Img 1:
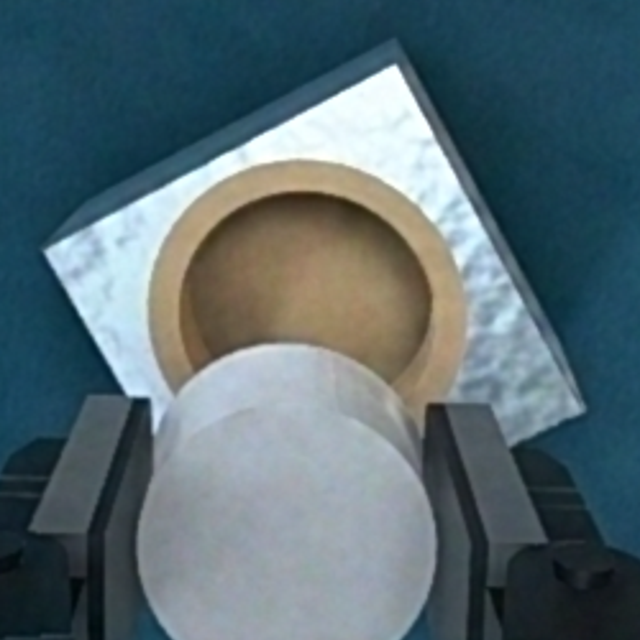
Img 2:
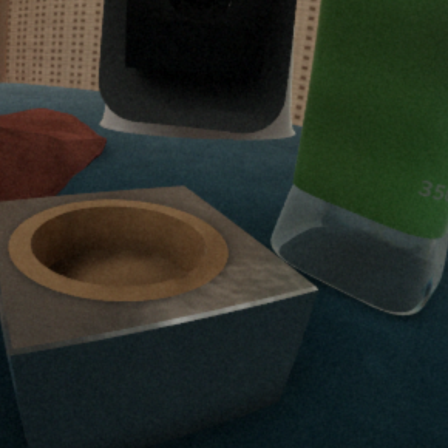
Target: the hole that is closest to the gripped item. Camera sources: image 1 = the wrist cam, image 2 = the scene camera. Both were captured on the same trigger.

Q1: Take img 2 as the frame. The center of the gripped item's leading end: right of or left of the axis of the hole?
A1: right
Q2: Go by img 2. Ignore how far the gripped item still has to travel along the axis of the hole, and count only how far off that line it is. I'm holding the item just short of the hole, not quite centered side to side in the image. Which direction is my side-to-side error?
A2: Rightward.
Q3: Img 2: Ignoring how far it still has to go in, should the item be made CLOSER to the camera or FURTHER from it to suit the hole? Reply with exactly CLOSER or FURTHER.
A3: FURTHER
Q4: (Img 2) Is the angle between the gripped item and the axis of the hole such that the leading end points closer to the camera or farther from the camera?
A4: closer
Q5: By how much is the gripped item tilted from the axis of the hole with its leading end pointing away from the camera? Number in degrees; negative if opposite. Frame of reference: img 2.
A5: -3
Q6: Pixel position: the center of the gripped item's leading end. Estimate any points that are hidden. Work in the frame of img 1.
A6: (288, 483)
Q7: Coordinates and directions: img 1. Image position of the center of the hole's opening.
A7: (306, 318)
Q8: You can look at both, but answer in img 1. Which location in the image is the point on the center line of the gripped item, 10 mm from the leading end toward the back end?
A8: (287, 516)
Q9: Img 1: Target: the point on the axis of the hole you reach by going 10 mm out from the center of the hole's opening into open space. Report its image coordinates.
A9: (301, 342)
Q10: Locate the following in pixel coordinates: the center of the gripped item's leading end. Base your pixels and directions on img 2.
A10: (198, 123)
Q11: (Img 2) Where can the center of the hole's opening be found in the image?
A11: (119, 239)
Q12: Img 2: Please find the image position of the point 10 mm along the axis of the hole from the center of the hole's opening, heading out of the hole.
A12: (121, 190)
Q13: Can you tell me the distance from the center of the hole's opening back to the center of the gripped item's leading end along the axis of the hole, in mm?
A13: 23.6
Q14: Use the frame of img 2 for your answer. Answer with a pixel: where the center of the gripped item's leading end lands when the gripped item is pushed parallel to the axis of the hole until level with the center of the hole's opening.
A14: (183, 247)
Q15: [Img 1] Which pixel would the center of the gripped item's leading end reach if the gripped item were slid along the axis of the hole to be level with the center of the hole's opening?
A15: (301, 409)
